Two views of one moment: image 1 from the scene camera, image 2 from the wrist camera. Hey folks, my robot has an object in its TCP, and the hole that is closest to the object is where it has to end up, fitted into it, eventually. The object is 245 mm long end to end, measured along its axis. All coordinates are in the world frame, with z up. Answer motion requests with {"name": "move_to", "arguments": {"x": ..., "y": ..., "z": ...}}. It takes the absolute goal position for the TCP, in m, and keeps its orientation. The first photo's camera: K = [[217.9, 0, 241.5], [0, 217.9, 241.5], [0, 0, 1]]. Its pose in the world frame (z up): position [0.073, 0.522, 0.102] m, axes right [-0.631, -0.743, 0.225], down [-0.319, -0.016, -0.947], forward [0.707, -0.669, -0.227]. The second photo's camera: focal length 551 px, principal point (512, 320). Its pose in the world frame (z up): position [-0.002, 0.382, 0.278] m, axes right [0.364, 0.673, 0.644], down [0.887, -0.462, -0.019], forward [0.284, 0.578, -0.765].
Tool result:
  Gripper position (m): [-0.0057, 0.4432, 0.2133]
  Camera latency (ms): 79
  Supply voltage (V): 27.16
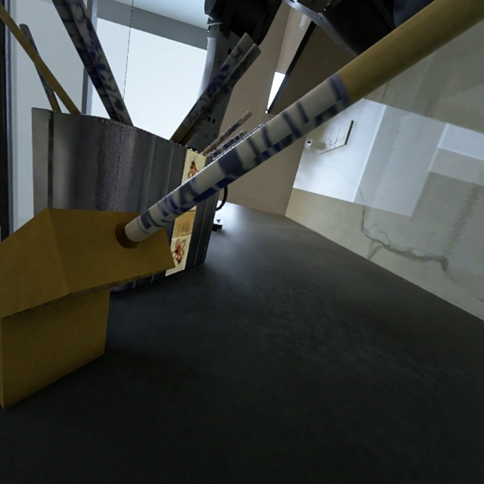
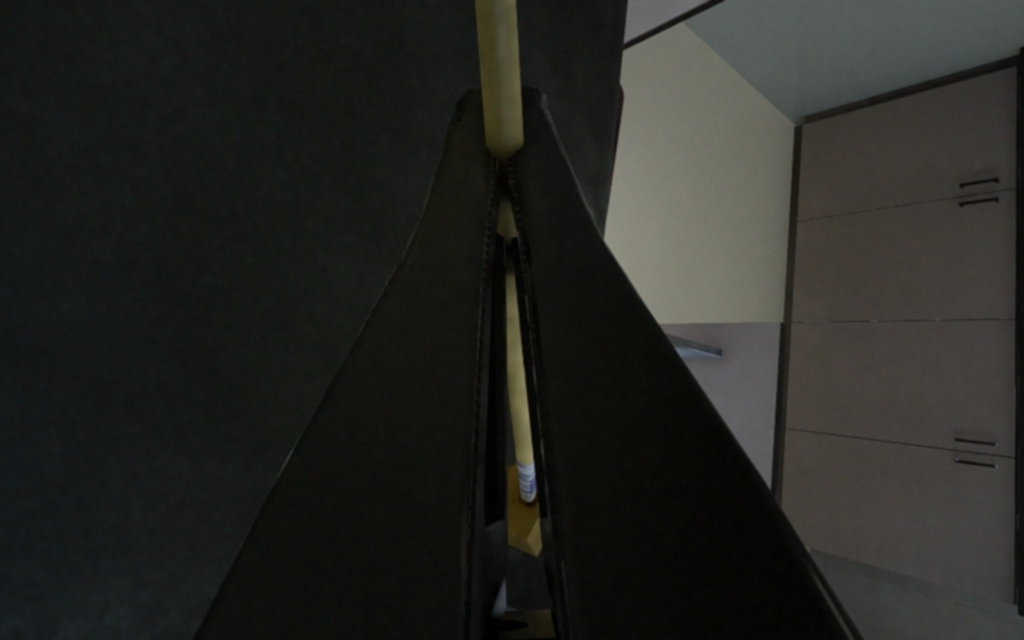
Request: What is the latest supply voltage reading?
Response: 27.16 V
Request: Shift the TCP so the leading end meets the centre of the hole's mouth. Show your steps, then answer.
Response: Now at [-0.0057, 0.4432, 0.2133]
Move by [0.0022, 0.0007, -0.0013]
x: -0.0057 + 0.0022 = -0.0035
y: 0.4432 + 0.0007 = 0.4439
z: 0.2133 - 0.0013 = 0.2120
Answer: {"name": "move_to", "arguments": {"x": -0.0035, "y": 0.4439, "z": 0.2120}}
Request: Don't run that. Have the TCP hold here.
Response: {"name": "move_to", "arguments": {"x": -0.0057, "y": 0.4432, "z": 0.2133}}
